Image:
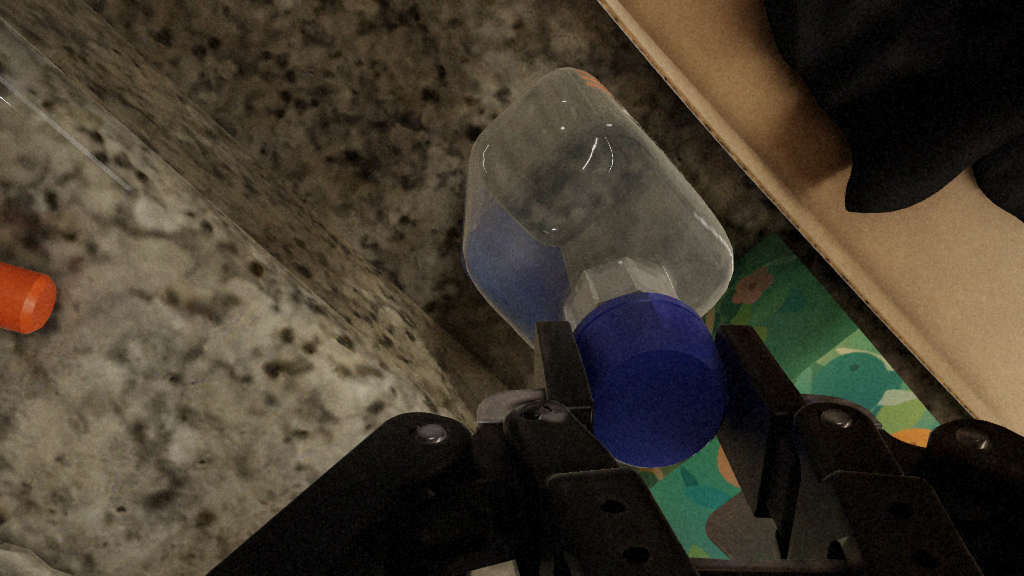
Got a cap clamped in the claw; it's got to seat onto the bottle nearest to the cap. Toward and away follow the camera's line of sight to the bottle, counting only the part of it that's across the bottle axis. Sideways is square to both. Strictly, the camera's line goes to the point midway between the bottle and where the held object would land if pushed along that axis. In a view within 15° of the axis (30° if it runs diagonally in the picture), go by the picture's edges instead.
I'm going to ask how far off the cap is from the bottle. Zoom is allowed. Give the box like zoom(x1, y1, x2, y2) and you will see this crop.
zoom(540, 220, 770, 450)
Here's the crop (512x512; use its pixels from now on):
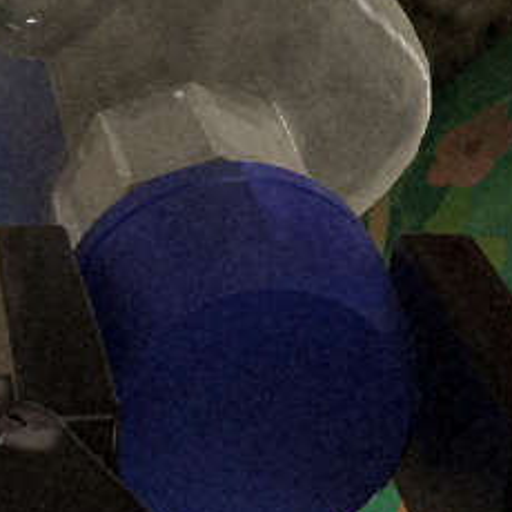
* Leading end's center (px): x=217, y=312
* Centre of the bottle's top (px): x=204, y=269
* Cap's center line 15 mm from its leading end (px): x=248, y=386
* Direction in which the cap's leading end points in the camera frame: [-0.03, -0.35, 0.94]
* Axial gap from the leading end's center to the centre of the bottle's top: 2.2 mm
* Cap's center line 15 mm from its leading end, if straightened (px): x=249, y=388
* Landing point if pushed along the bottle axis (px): x=213, y=302
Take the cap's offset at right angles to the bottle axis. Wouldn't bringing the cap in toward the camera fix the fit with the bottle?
Yes
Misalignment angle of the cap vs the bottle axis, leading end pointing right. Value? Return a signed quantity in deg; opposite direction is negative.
0
